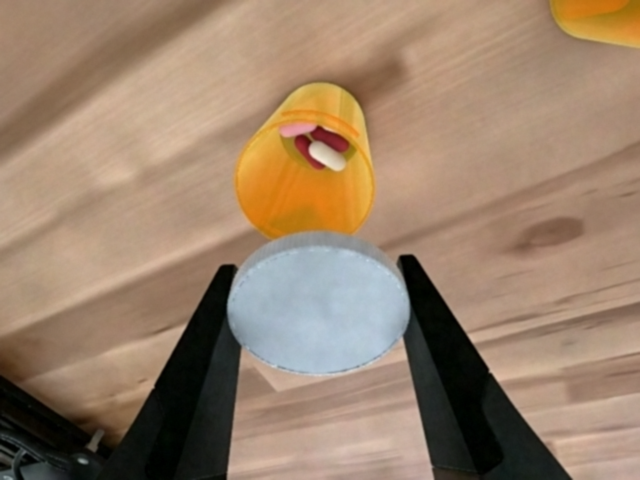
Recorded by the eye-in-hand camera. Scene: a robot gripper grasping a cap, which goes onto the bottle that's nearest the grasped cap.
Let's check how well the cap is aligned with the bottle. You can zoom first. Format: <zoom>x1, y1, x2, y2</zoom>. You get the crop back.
<zoom>150, 60, 500, 410</zoom>
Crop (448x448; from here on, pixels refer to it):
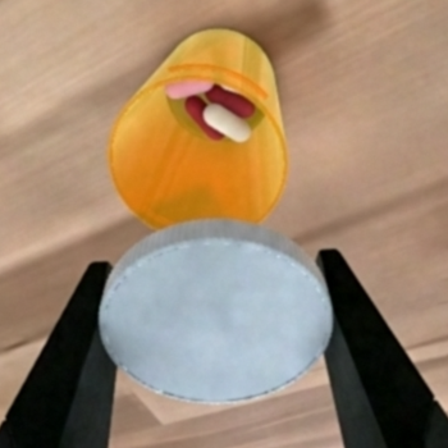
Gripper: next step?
Tilt the cap's back end 5.3° left, pivoting on its leading end. Shift the cap 9.7 mm left and 19.3 mm closer to the camera. Then guide it straight on.
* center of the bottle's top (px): (196, 168)
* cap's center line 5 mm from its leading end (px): (216, 328)
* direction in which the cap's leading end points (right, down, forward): [-0.01, -0.56, 0.83]
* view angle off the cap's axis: 44.2°
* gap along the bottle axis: 24.4 mm
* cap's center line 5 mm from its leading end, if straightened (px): (213, 328)
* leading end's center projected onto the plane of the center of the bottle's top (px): (224, 243)
